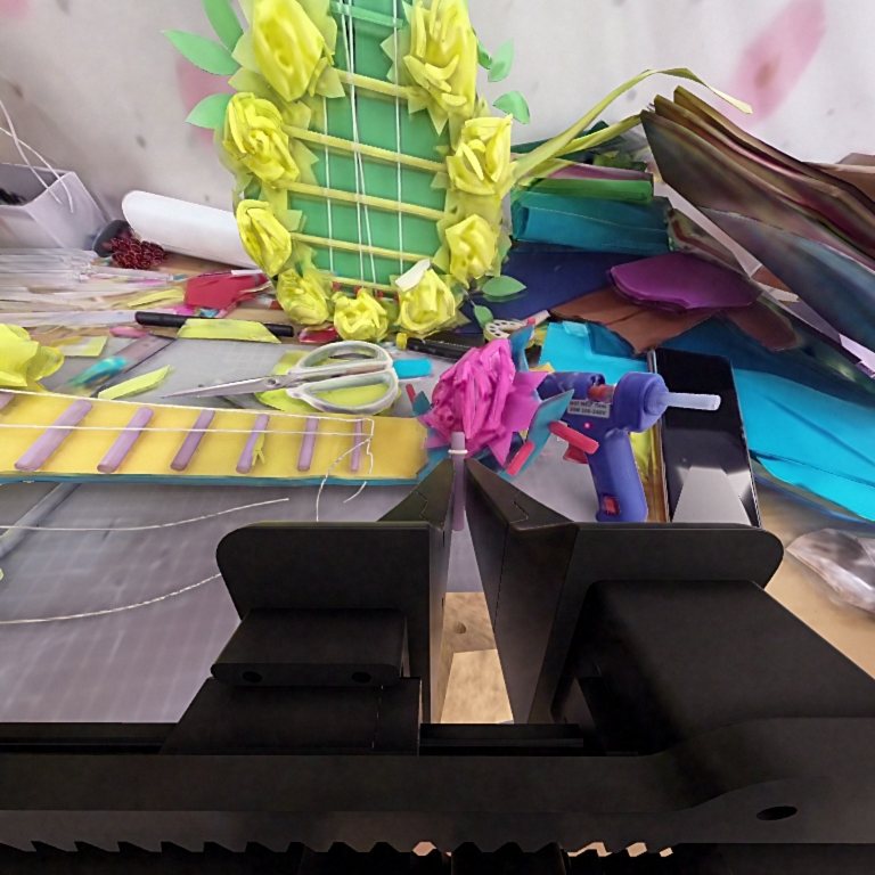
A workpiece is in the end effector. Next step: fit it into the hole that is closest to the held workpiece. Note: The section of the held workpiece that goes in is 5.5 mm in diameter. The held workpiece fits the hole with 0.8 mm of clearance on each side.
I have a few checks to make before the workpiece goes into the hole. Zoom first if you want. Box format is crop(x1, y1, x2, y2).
crop(320, 380, 590, 650)
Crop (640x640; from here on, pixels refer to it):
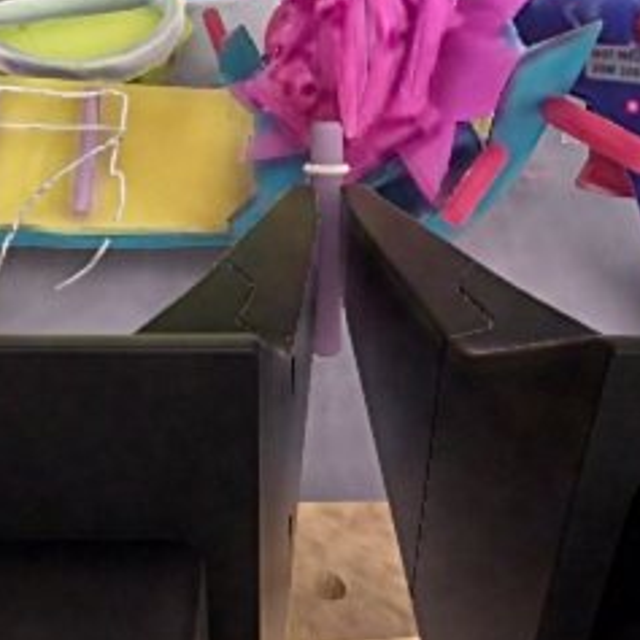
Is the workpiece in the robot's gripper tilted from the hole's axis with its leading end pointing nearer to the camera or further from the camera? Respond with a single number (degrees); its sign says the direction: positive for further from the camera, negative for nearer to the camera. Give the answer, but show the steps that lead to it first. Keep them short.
If it were straight, the workpiece would be seen about 74° from end-on
It's seen about 70° from end-on
Its tail end leans 74 - 70 = 4° nearer to the camera, so its leading end points further from the camera
So: 4
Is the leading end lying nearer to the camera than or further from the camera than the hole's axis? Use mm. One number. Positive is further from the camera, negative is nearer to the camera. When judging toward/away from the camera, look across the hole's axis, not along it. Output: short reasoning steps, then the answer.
Leading end at (325, 352), hole at (324, 584)
Gap along the axis ≈ 34.8 mm
Pushed straight in, it lands at (286, 553)
Its miss has a component of 18.2 px further from the camera
Scale that way ≈ 3.76 px/mm
Offset = 18.2 / 3.76 = 4.8 mm
So: 4.8
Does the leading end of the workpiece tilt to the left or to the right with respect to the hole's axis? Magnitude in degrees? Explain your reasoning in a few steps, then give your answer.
Leading end at (325, 352)
30 mm back along its center line: (326, 180)
If it were straight, that would be at (358, 182)
The difference has a component of 31.1 px to the left
At about 5.78 px/mm, that's 31.1 / 5.78 = 5.4 mm
Its tail end leans asin(5.4 / 30) = 10° that way, so its leading end points to the right
So: Right, 10°
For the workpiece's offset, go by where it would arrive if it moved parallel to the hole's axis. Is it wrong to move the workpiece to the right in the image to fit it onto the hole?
No
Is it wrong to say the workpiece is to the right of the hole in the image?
Yes
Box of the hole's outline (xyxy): [303, 568, 346, 600]
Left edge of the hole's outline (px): (302, 577)
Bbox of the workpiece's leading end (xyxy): [309, 346, 341, 358]
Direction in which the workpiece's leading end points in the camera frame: [0.00, 1.00, 0.02]
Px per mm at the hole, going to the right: 6.3
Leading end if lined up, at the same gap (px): (365, 371)
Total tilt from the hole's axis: 11°
